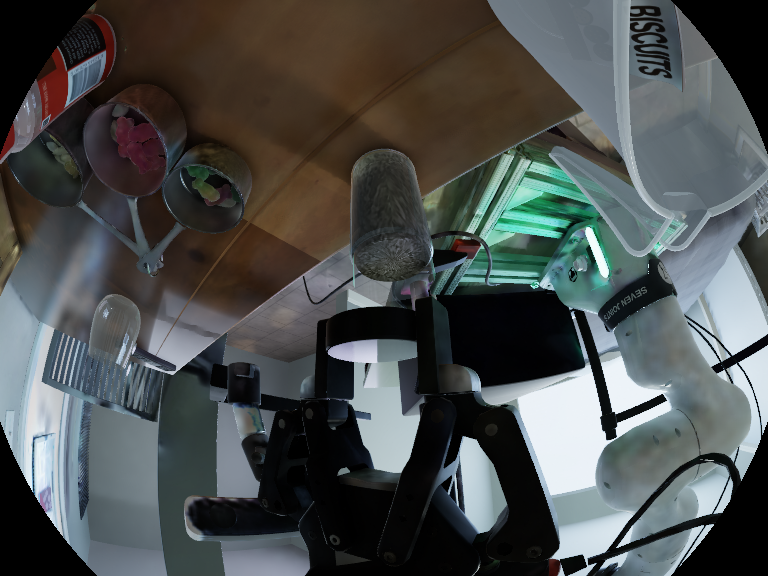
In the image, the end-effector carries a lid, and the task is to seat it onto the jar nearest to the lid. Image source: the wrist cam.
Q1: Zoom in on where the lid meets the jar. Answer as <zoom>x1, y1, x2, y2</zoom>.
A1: <zoom>300, 180, 500, 380</zoom>
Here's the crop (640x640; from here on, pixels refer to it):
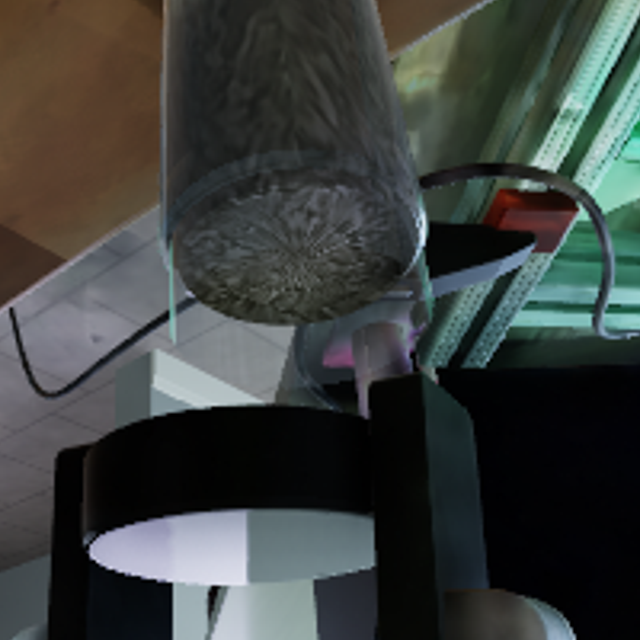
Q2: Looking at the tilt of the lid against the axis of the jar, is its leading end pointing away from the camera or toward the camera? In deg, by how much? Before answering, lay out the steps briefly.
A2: Leading end at x=247, y=466
10 mm back along its center line: x=250, y=536
If it were straight, that would be at x=251, y=534
The difference has a component of 2.0 px away from the camera
At about 2.46 px/mm, that's 2.0 / 2.46 = 0.8 mm
Its tail end leans asin(0.8 / 10) = 5° that way, so its leading end points toward the camera
=> Toward, 5°
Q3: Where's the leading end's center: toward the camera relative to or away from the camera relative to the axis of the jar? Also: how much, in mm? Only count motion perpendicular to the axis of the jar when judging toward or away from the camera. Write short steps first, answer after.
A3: Leading end at x=247, y=466, jar at x=296, y=261
Gap along the axis ≈ 34.9 mm
Pushed straight on, it lands at x=235, y=262
Its miss has a component of 3.8 px toward the camera
Scale that way ≈ 3.76 px/mm
Offset = 3.8 / 3.76 = 1.0 mm
=> Toward, 1.0 mm
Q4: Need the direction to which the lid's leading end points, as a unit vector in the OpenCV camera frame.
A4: [-0.04, -0.89, 0.45]
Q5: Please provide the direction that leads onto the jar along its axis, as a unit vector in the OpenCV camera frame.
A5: [-0.07, -0.85, 0.52]
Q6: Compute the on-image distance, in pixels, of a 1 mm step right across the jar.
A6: 6.3
